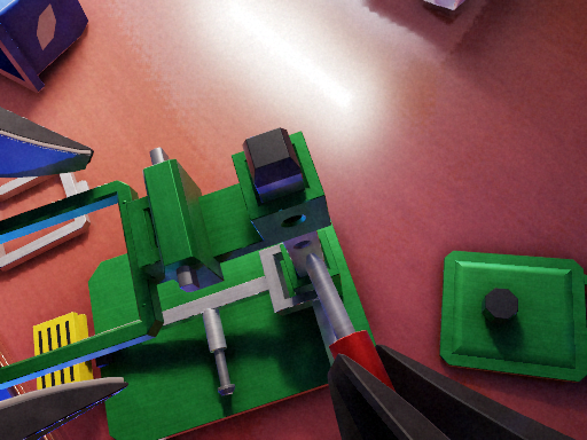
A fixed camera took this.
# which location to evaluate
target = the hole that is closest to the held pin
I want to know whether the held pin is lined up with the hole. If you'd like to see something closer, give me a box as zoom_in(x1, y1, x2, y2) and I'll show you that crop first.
zoom_in(190, 210, 370, 390)
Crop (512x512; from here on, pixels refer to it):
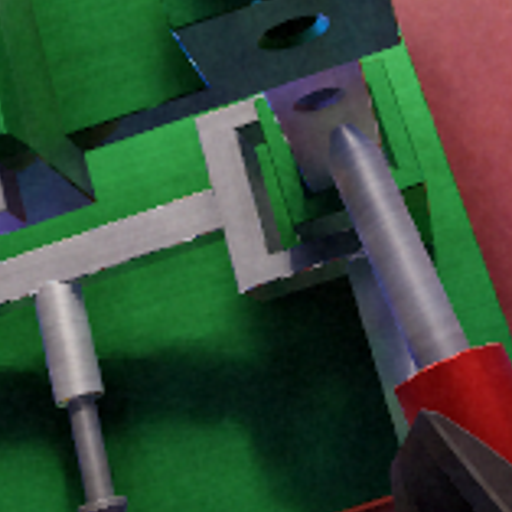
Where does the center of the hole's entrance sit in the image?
(292, 31)
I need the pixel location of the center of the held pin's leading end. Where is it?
(340, 127)
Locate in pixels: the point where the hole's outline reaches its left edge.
(263, 41)
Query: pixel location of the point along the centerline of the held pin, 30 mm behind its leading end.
(452, 378)
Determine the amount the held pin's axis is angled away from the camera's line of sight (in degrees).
69°
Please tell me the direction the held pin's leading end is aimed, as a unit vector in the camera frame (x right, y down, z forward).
[-0.37, -0.83, 0.43]
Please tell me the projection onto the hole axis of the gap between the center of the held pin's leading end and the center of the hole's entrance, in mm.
12.3 mm
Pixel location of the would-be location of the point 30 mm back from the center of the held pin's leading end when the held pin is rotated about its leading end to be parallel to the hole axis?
(429, 390)
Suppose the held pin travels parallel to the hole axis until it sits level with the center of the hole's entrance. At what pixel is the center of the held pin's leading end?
(307, 30)
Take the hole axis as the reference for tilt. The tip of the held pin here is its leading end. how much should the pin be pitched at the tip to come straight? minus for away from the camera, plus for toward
+4°
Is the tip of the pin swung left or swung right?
It's swung left.
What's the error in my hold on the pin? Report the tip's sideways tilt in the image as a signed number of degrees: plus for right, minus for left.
-5°
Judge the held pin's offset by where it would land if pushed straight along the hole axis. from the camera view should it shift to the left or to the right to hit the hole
to the left
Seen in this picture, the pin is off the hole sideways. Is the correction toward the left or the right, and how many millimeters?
Toward the left, 1.7 mm
